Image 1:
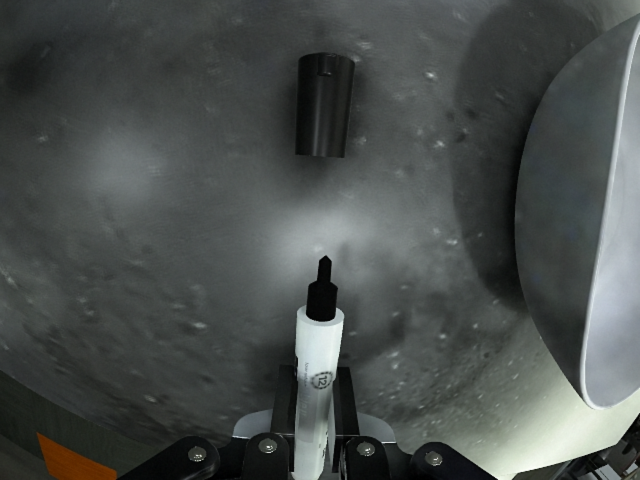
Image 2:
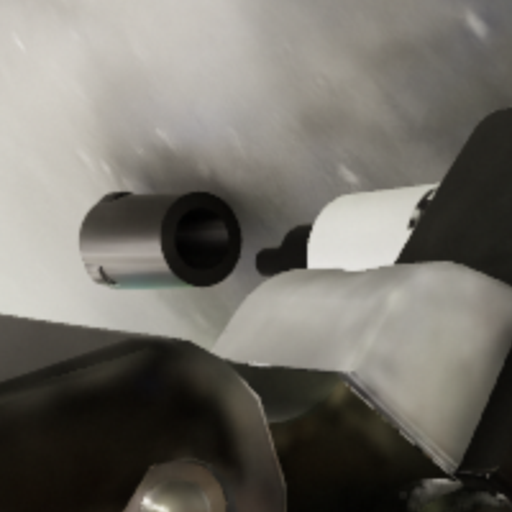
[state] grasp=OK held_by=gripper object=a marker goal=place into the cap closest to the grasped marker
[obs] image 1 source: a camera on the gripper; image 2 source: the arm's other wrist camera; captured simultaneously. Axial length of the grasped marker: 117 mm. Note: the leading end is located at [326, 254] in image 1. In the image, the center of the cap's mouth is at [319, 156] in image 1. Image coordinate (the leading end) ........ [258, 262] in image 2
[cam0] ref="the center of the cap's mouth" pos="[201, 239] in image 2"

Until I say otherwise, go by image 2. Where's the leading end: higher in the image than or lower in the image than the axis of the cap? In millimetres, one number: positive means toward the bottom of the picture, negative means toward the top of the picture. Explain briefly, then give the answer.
Leading end at [258, 262], cap at [201, 239]
Gap along the axis ≈ 29.9 mm
Pushed straight in, it lands at [156, 263]
Its miss has a component of 23.3 px toward the bottom of the picture
Scale that way ≈ 6.06 px/mm
Offset = 23.3 / 6.06 = 3.8 mm
Answer: 3.8
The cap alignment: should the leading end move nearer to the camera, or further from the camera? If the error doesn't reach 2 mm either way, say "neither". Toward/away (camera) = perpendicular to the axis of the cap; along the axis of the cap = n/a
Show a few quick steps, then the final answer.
Image 2: leading end at [258, 262], cap at [201, 239]
Image 1: leading end at [326, 254], cap at [319, 156]
Let g be the gap along the axis, d the offset away from image 2's camera, and s the offset downward in image 2
s ≈ 3.8 mm
In image 2 it looks 7.5 mm out along the axis: 0.51 g + 0.86 d - 0.02 s = 7.5
In image 1 it looks 29.9 mm out along the axis: 1.0 g = 29.9
Solving: g = 29.9 mm, d = -8.9 mm
Answer: further
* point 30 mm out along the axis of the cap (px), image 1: [313, 246]
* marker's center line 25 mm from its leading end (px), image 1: [319, 324]
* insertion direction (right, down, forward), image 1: [0.07, -0.96, -0.26]
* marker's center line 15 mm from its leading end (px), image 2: [328, 260]
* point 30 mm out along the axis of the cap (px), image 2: [309, 233]
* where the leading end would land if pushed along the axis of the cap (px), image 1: [333, 157]
